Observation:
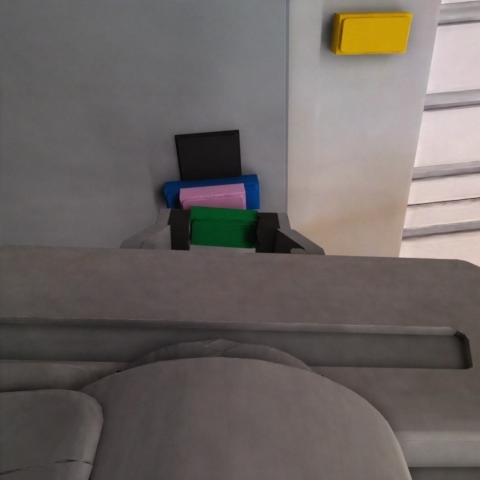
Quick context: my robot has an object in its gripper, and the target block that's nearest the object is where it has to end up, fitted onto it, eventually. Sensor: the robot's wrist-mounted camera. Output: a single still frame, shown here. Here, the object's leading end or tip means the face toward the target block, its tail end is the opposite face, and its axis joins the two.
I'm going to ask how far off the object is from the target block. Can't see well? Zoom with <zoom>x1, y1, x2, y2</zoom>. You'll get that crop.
<zoom>140, 140, 290, 290</zoom>
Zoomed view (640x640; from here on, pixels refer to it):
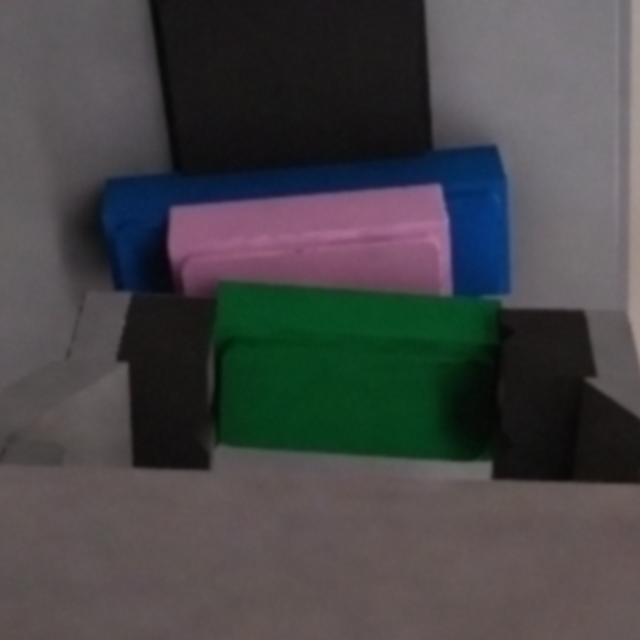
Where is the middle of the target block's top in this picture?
(314,302)
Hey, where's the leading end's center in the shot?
(356,348)
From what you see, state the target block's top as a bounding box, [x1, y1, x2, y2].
[178, 237, 447, 365]
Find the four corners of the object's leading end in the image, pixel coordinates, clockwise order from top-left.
(218,279), (503,299), (487,414), (215,396)
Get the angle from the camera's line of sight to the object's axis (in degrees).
33 deg
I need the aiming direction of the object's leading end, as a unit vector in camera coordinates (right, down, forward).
[-0.01, -0.58, 0.82]
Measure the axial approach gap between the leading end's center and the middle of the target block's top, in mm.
4.3 mm
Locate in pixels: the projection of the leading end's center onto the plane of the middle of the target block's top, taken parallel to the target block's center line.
(354,330)
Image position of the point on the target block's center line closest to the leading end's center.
(316,321)
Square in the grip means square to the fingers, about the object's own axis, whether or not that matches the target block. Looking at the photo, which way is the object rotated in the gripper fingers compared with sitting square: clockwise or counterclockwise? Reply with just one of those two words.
clockwise
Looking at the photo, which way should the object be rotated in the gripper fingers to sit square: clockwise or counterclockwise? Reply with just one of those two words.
counterclockwise
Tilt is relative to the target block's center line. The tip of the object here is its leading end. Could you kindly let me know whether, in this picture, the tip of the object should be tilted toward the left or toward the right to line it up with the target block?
The tip should be tilted toward the left.
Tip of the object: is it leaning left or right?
Right.
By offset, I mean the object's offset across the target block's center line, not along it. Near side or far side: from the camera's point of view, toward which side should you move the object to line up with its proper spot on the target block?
Near side
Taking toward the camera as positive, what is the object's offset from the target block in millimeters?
-4.2 mm
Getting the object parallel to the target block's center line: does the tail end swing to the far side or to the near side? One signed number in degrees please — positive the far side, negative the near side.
-2
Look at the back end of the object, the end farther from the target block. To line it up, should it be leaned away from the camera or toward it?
Toward it
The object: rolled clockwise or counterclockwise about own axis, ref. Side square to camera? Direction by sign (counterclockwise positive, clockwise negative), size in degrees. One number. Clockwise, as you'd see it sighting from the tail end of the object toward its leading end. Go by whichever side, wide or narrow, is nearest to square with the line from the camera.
-2
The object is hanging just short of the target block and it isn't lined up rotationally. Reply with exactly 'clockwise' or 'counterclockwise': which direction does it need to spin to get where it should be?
counterclockwise
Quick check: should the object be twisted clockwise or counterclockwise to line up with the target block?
counterclockwise
